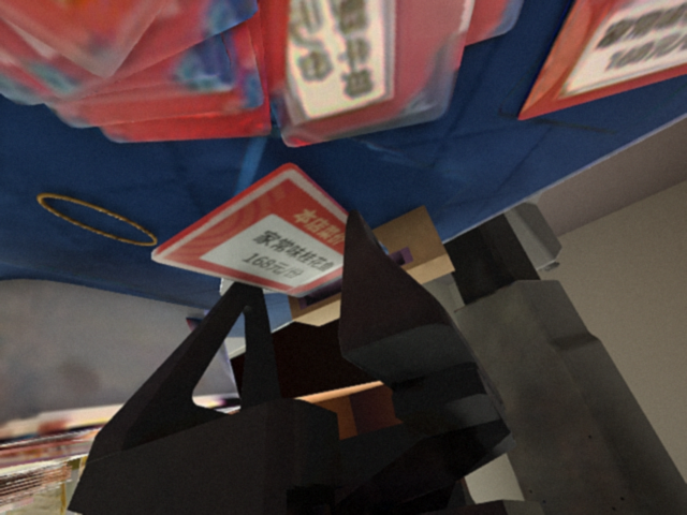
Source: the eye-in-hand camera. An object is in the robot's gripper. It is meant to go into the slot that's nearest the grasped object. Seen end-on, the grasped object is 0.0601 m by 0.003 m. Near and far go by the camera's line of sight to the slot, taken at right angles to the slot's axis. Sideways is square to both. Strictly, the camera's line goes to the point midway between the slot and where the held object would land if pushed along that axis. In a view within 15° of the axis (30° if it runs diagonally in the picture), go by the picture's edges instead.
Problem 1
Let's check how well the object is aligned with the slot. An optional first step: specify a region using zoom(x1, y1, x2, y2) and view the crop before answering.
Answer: zoom(130, 90, 430, 390)
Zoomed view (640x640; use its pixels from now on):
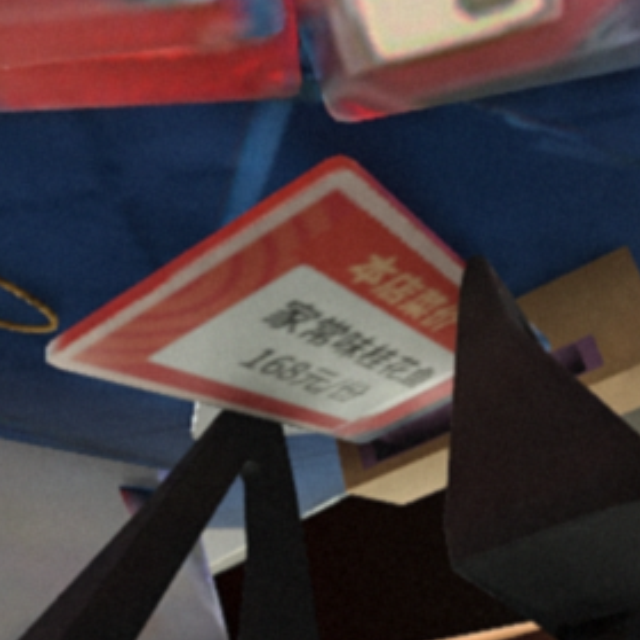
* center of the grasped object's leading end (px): (452,395)
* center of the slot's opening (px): (472,405)
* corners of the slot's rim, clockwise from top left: (370,436), (575,343), (586,370), (376,462)
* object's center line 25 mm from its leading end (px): (407,373)
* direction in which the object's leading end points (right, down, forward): [0.42, 0.25, 0.87]
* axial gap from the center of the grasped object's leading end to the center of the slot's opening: 7 mm
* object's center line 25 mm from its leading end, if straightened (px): (406,368)
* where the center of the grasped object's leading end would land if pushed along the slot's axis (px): (463,401)
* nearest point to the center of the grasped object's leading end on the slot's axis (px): (461,399)

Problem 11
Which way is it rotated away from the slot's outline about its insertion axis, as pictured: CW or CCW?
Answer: CCW

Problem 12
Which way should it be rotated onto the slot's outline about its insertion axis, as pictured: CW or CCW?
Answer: CW

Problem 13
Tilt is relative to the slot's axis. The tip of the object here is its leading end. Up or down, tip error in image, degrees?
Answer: Up 2°

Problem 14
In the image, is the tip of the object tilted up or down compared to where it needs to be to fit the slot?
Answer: up

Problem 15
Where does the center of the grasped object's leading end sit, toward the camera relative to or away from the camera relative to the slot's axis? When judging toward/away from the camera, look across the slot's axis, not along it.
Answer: away

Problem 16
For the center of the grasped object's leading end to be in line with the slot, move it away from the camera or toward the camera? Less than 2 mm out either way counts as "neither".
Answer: toward

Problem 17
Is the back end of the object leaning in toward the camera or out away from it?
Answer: toward
